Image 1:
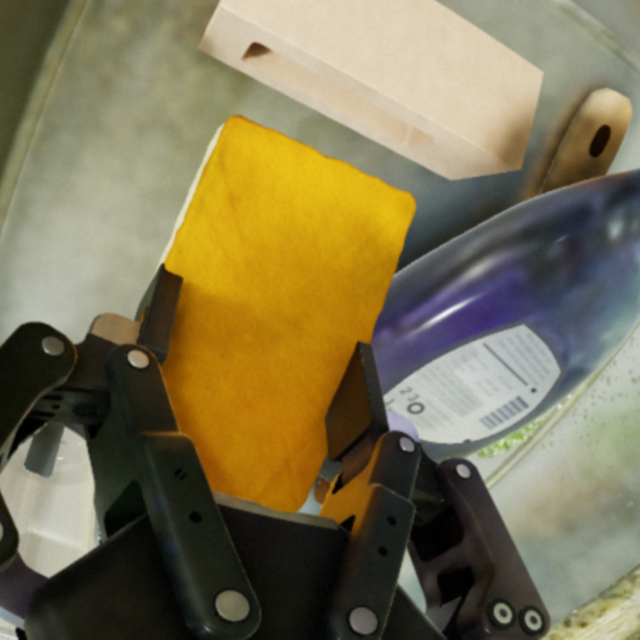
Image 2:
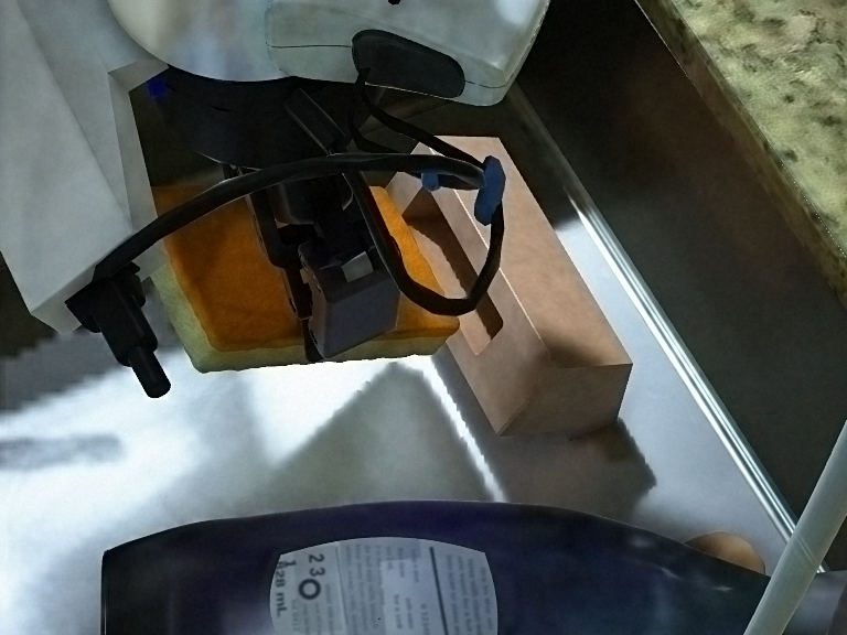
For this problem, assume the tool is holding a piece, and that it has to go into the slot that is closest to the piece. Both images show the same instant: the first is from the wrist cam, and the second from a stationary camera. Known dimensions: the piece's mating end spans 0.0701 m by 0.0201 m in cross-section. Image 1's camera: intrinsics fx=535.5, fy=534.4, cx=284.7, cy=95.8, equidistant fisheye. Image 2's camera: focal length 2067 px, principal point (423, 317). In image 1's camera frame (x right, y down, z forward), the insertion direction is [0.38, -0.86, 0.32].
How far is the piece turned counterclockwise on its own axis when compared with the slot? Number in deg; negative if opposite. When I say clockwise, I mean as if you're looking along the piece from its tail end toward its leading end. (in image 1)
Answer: -2
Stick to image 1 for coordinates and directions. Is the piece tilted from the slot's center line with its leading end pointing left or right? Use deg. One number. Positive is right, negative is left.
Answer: -2
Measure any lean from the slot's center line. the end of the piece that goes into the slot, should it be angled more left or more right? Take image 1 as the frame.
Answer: right
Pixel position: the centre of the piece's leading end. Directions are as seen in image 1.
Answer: (322, 158)
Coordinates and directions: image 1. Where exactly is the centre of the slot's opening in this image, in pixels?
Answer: (338, 99)
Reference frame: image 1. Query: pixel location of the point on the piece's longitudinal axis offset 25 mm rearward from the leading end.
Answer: (295, 229)
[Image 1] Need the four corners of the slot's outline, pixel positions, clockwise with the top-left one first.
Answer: (254, 40), (437, 139), (406, 147), (239, 59)
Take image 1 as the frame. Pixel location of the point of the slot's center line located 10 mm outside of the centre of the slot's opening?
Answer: (328, 124)
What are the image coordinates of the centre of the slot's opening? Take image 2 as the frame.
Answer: (450, 269)
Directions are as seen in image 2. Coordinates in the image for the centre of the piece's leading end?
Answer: (413, 269)
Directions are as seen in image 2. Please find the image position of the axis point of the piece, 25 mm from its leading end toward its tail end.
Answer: (364, 271)
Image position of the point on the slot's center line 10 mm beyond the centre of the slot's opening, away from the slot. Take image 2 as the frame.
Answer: (431, 269)
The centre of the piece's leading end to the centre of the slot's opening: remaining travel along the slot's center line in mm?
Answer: 22.1 mm
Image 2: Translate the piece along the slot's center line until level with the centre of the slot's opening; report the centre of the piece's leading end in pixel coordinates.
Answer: (456, 268)
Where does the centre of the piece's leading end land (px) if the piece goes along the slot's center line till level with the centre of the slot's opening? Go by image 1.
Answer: (346, 99)
